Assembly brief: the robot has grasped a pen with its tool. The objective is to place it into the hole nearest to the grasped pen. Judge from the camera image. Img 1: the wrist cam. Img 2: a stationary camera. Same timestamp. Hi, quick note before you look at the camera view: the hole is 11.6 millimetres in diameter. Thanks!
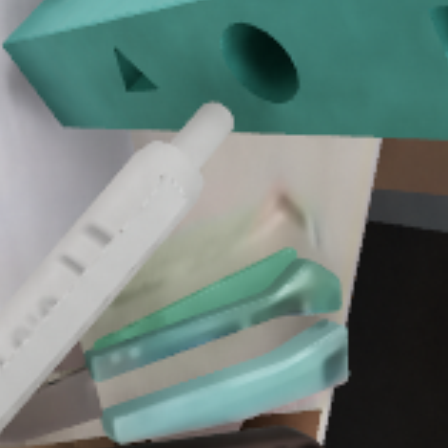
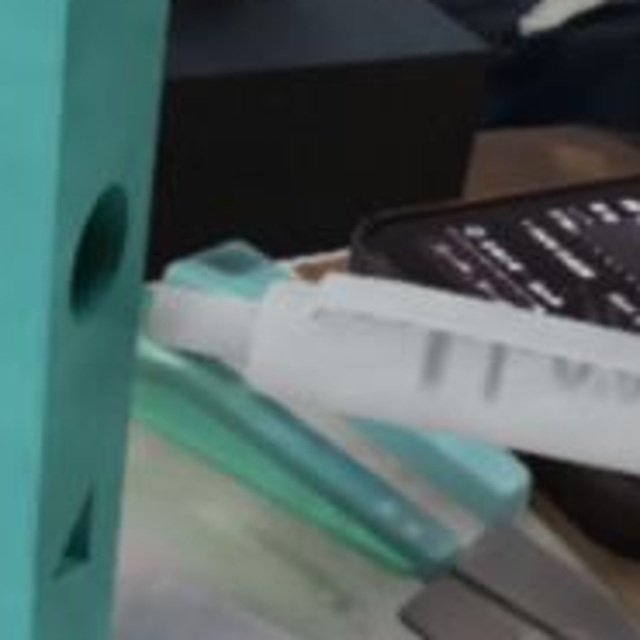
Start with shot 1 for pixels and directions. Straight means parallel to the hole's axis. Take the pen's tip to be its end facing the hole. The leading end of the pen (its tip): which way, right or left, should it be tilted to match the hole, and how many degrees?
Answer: Right, 3°
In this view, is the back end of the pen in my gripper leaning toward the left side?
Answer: No
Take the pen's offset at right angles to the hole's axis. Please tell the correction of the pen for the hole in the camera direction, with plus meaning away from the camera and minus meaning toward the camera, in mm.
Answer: -8.0 mm
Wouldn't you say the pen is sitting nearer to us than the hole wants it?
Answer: No
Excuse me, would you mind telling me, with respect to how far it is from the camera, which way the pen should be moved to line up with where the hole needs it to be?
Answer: Nearer the camera
